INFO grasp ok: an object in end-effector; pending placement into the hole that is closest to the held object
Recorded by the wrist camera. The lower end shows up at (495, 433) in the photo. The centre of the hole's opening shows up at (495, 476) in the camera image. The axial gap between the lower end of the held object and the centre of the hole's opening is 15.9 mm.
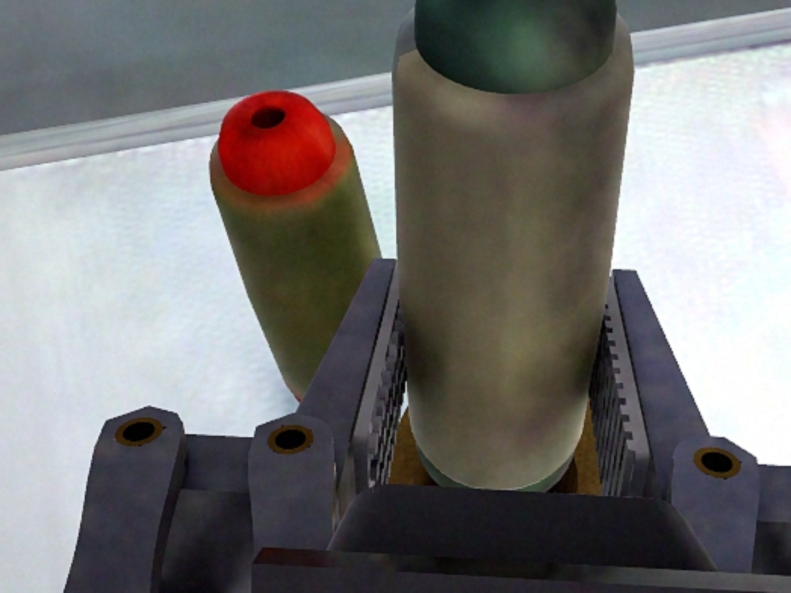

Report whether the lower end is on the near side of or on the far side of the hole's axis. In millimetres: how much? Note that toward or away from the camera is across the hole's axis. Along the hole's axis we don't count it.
4 mm to the far side
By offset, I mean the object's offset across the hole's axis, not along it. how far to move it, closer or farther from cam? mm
closer, 4 mm
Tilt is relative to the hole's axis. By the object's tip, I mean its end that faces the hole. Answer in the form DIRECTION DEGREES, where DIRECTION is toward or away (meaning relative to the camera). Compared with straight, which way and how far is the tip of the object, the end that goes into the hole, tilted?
toward 6
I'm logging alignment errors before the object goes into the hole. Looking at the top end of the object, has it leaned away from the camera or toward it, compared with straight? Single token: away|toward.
away
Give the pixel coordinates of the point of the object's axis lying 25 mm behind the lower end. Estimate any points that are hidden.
(498, 371)
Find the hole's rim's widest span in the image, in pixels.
164
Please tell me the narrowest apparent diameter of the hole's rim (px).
153
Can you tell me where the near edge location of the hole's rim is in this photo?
(493, 557)
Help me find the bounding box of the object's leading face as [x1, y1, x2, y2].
[415, 368, 574, 506]
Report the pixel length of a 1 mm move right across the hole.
4.0
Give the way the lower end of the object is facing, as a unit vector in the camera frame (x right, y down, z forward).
[0.01, 0.60, 0.80]
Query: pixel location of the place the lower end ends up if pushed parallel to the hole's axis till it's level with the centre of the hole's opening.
(494, 460)
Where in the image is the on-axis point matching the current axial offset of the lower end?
(495, 449)
